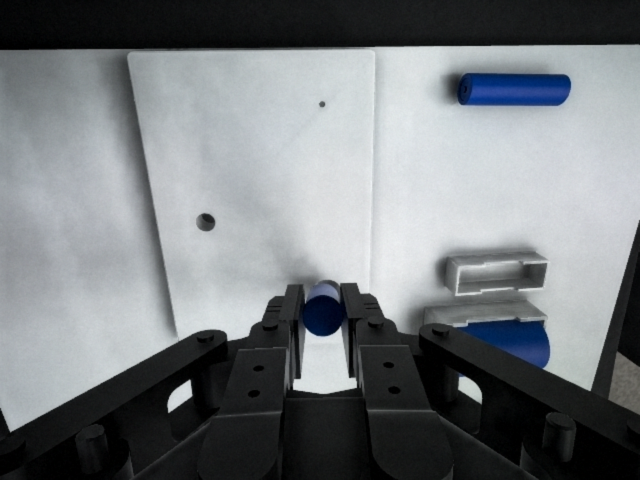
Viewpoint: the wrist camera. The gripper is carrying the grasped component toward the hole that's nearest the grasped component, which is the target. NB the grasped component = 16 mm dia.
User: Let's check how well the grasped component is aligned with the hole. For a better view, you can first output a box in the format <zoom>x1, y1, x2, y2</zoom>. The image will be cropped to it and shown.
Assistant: <zoom>220, 230, 390, 400</zoom>
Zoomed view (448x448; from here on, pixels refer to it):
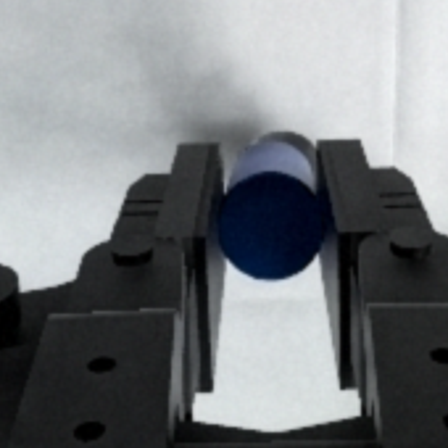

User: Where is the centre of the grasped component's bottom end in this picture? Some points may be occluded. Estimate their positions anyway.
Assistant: [272, 181]

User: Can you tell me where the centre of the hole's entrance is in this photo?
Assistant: [280, 168]

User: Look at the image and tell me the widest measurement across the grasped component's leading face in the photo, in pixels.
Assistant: 82 px

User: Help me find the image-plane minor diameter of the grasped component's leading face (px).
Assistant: 81 px

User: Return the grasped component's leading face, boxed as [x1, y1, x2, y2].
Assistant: [231, 140, 313, 222]

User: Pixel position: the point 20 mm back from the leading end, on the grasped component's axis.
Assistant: [271, 196]

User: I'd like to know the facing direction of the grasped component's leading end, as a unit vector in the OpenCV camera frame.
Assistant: [0.01, 0.03, 1.00]

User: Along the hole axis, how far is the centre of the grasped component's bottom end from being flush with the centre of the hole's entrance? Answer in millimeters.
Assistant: 8.1 mm

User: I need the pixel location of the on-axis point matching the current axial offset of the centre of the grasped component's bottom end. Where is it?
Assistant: [285, 188]

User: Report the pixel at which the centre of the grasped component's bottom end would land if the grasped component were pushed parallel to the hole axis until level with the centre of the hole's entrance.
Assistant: [267, 162]

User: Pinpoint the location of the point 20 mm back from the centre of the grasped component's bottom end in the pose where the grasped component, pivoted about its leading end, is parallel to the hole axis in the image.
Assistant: [285, 236]

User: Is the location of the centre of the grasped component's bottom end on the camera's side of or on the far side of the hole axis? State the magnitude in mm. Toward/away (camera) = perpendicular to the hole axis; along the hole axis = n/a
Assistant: camera's side, 2.1 mm

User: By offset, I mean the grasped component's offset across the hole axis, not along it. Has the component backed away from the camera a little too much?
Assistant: No

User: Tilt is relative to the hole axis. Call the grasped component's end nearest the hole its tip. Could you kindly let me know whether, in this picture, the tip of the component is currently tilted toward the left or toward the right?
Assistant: The tip is tilted toward the right.

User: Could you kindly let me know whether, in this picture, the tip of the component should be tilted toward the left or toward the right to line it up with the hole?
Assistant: The tip should be tilted toward the left.

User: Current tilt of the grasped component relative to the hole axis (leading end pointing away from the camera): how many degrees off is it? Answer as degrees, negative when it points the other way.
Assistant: +22

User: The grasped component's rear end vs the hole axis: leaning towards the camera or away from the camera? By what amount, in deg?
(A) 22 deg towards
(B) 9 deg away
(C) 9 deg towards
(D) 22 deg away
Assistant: A
